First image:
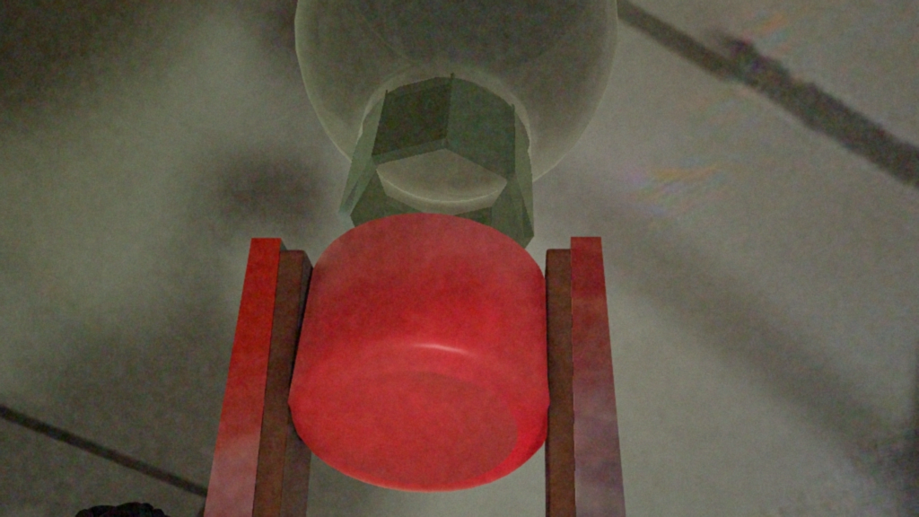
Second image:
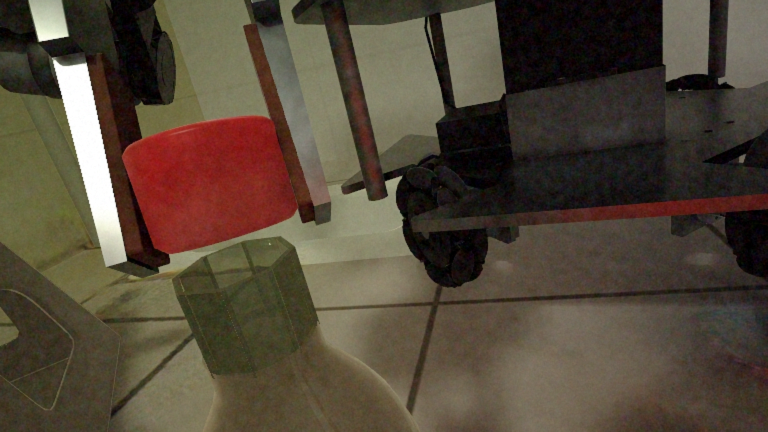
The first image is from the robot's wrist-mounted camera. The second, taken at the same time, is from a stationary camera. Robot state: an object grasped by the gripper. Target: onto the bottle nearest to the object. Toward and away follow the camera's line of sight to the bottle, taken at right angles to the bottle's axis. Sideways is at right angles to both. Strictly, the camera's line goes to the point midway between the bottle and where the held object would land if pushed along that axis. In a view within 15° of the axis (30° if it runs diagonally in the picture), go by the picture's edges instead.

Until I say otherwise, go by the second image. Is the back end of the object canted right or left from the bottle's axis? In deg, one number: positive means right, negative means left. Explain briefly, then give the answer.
Leading end at (233, 232)
20 mm back along its center line: (204, 145)
If it were straight, that would be at (201, 145)
The difference has a component of 3.8 px right
At about 5.0 px/mm, that's 3.8 / 5.0 = 0.8 mm
Its back end leans asin(0.8 / 20) = 2° that way, so its leading end points left
Final answer: 2

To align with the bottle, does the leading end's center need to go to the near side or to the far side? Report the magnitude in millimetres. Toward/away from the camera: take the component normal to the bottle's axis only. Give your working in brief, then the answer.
The second image: leading end at (233, 232), bottle at (234, 262)
The first image: leading end at (430, 288), bottle at (436, 224)
Let g be the gap along the axis, d the offset away from the second image's camera, and s the offset to the right in the second image
s ≈ 2.1 mm
In the second image it looks 6.3 mm out along the axis: 0.94 g + 0.33 d = 6.3
In the first image it looks 8.5 mm out along the axis: 0.54 g + 0.81 d + 0.24 s = 8.5
Solving: g = 4.2 mm, d = 7.1 mm
Final answer: 7.1 mm to the near side

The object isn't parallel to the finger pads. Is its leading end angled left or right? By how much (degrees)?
0°

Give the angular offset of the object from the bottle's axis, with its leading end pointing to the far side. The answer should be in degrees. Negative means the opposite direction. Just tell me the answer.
-11
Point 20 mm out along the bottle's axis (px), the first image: (426, 316)
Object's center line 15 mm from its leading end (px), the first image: (422, 377)
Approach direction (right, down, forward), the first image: [0.04, -0.57, 0.82]
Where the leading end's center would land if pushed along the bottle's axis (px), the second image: (239, 249)
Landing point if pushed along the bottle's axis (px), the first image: (431, 270)
